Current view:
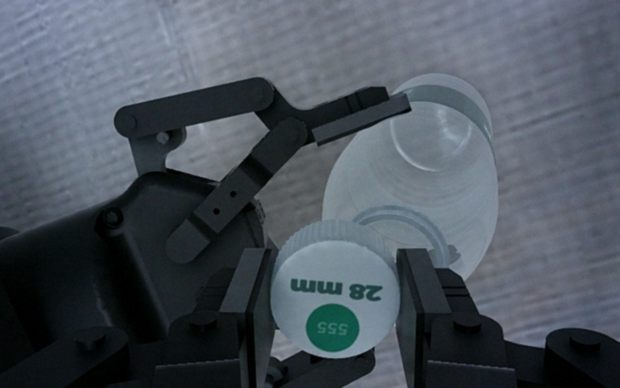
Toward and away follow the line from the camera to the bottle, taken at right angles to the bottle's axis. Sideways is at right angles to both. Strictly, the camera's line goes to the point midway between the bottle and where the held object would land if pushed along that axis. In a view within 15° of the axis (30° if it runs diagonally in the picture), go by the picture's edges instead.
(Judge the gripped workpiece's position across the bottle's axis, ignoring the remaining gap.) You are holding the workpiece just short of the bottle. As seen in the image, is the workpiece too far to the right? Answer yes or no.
No

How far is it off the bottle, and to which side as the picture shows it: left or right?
12 mm to the left

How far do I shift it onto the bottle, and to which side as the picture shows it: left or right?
12 mm to the right

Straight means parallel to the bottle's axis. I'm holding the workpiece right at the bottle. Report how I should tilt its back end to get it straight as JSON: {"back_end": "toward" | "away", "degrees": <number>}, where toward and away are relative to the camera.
{"back_end": "away", "degrees": 5}

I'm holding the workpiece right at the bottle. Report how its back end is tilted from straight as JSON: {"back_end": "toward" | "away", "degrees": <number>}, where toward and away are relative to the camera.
{"back_end": "toward", "degrees": 5}

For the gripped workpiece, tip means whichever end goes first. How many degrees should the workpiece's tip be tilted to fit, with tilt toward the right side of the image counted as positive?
11°

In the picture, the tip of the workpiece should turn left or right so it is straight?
right

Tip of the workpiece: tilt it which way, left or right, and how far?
11° to the right
